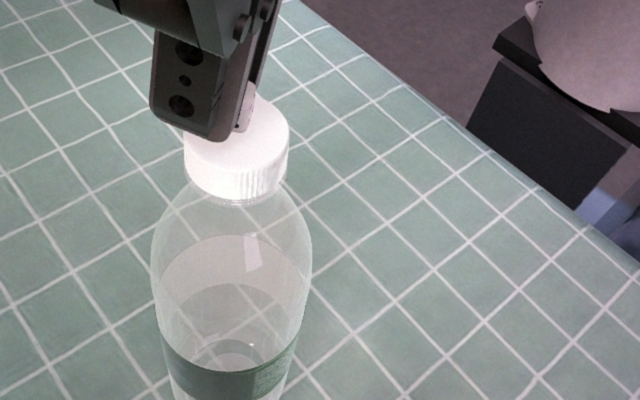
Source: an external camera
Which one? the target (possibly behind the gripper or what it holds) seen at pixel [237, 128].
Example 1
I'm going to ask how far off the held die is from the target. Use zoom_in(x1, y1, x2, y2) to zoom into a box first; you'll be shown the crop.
zoom_in(130, 30, 360, 260)
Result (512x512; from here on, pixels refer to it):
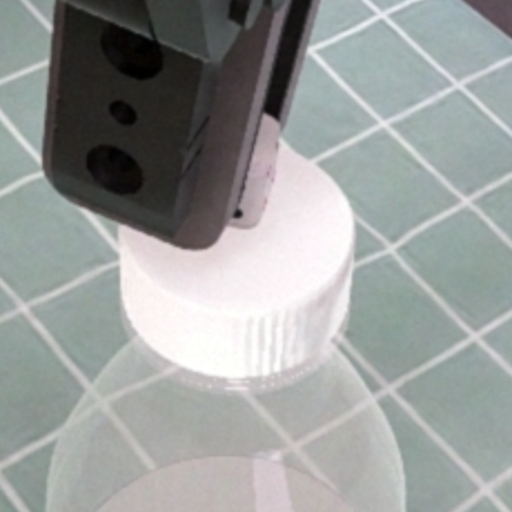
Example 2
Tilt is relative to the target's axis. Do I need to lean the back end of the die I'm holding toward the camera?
Yes.
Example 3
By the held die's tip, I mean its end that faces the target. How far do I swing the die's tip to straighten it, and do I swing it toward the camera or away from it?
5°, away from the camera
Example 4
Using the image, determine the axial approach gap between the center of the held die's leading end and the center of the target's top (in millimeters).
3.9 mm
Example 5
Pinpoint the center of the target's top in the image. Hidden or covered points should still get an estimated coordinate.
[239, 218]
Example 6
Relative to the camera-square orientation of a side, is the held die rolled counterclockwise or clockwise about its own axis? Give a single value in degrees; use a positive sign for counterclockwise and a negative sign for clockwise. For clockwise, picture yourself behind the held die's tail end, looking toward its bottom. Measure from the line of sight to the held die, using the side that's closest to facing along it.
-10
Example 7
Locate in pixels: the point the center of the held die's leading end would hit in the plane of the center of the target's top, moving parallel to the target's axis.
[221, 221]
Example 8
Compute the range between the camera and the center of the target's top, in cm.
16.8 cm
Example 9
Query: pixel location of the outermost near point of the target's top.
[237, 310]
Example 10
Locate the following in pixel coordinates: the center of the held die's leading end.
[221, 199]
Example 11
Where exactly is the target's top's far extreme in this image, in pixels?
[241, 134]
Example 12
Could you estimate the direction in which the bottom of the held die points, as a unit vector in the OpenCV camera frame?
[-0.18, 0.65, 0.74]
